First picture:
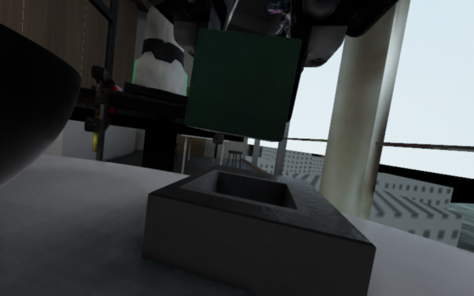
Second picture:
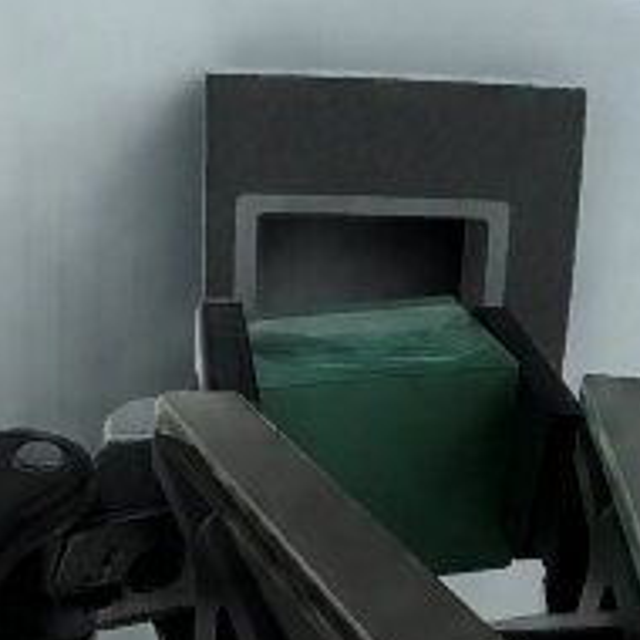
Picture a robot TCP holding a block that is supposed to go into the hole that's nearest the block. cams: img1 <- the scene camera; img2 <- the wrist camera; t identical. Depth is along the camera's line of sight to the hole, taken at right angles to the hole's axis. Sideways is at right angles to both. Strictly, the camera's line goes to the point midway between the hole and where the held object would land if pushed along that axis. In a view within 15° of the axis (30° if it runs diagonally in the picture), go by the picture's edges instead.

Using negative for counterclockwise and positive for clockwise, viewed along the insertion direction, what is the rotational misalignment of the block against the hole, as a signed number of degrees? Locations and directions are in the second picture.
-5.4°
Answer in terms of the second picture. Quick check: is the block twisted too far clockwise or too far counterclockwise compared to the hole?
counterclockwise
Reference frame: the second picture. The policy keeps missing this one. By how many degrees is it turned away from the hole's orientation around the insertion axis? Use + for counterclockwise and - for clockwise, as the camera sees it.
5.4°
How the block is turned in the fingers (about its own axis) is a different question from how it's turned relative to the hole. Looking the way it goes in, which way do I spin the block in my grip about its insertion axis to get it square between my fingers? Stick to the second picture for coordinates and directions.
Clockwise
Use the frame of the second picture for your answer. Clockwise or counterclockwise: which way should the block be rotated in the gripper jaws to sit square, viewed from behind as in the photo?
Clockwise
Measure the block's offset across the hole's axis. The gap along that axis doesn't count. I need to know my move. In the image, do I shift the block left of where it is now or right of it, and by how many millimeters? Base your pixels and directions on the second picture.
Right of it, 10 mm
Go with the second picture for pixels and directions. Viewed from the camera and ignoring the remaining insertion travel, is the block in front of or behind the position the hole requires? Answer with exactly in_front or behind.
behind
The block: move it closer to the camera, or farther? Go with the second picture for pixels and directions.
Closer
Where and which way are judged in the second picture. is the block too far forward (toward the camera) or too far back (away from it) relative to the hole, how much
too far back, 3 mm
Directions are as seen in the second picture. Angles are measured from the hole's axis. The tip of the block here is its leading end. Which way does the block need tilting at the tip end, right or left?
Right
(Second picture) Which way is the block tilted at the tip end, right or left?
Left
